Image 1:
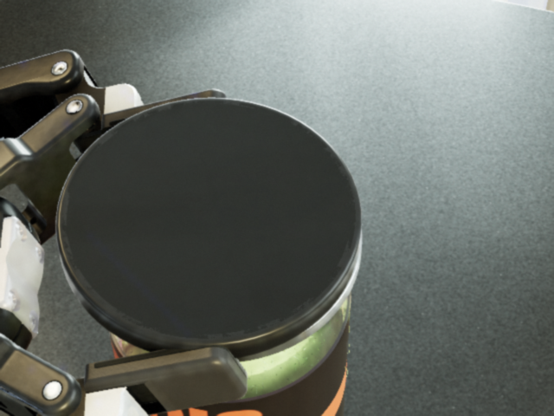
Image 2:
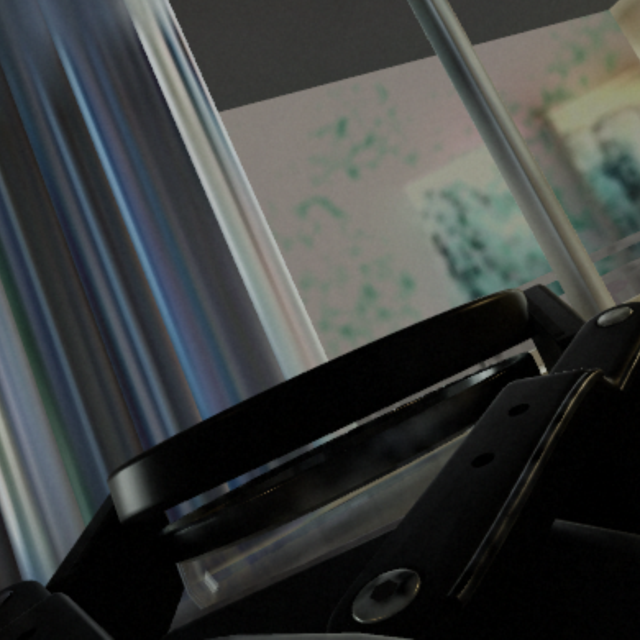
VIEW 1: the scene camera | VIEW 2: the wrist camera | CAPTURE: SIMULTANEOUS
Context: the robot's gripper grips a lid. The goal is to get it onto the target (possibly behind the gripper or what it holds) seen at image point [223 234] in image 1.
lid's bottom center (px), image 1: (210, 231)
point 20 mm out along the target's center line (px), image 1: (219, 189)
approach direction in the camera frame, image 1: [0.01, 0.60, 0.80]
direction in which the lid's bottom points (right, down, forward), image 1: [-0.01, 0.59, 0.81]
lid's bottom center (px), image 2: (341, 426)
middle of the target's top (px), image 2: (346, 438)
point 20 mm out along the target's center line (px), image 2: (303, 340)
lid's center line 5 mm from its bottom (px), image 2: (330, 400)
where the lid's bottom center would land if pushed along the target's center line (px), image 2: (346, 439)
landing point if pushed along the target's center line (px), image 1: (210, 236)
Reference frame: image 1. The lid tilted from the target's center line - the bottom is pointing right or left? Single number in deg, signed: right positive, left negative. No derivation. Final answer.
-1
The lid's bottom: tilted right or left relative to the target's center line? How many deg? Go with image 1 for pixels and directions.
left, 1°
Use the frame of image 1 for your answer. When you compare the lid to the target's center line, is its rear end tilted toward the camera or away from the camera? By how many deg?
toward, 1°
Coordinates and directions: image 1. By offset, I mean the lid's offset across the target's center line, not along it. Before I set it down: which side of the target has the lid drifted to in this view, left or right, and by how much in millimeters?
Left, 3.5 millimeters
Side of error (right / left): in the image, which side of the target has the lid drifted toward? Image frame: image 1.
Left
